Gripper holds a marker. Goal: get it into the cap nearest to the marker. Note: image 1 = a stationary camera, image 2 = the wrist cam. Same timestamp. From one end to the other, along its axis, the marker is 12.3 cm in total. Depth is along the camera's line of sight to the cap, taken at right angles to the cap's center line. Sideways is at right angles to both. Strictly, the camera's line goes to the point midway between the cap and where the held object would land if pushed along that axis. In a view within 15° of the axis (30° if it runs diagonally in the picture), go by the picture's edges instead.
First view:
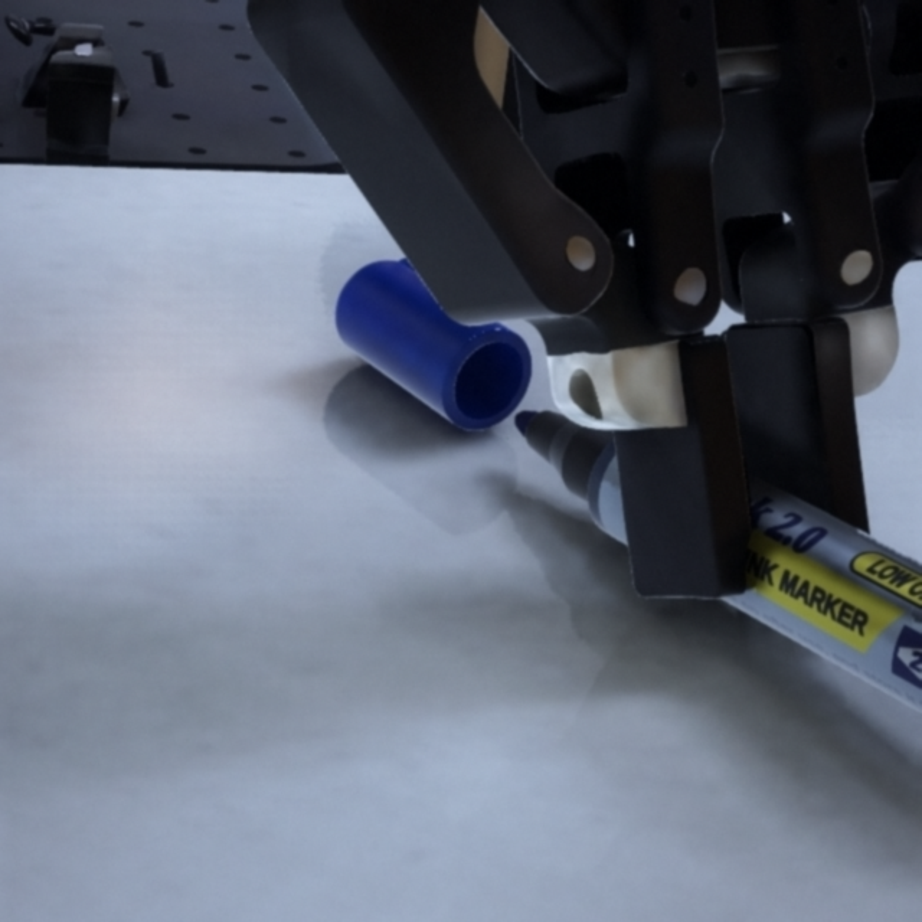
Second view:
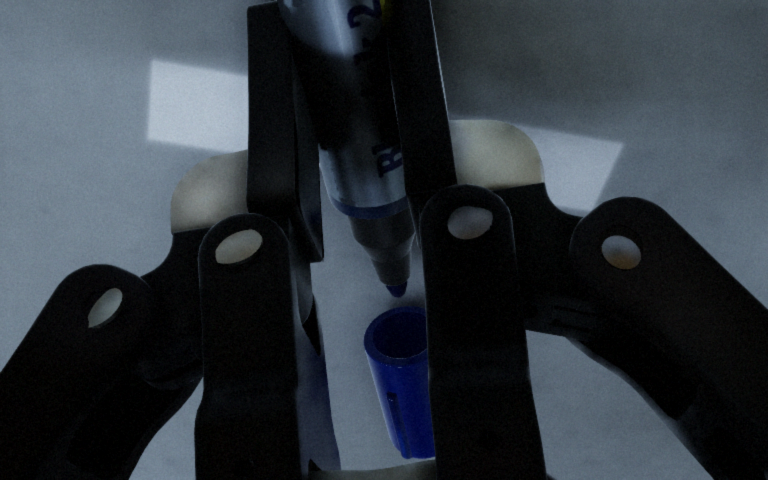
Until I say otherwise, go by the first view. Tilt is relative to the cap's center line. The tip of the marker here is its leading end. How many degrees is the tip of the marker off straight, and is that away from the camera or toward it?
3°, away from the camera
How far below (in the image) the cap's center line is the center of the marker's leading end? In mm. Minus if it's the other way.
+2.2
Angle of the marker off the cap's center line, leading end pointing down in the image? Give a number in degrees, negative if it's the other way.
+3
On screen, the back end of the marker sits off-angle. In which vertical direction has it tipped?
Up
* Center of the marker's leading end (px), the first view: (517, 416)
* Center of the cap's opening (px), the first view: (488, 380)
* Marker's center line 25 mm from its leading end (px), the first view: (610, 467)
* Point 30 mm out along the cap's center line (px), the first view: (599, 454)
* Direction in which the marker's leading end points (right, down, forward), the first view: [-0.56, -0.32, 0.76]
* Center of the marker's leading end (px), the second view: (399, 295)
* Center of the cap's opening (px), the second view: (403, 334)
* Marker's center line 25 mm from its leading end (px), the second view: (381, 209)
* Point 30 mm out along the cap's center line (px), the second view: (380, 227)
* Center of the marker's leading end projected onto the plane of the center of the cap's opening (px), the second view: (405, 326)
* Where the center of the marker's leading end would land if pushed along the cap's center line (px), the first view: (484, 394)
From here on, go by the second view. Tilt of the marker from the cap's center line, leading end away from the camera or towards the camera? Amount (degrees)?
5° away
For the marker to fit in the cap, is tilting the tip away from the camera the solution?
No
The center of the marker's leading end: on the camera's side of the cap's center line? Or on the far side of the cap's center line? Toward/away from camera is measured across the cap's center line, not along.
Far side
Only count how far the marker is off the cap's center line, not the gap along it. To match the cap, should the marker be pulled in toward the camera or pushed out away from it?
Pulled in
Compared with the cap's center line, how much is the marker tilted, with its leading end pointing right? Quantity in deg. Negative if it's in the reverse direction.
0
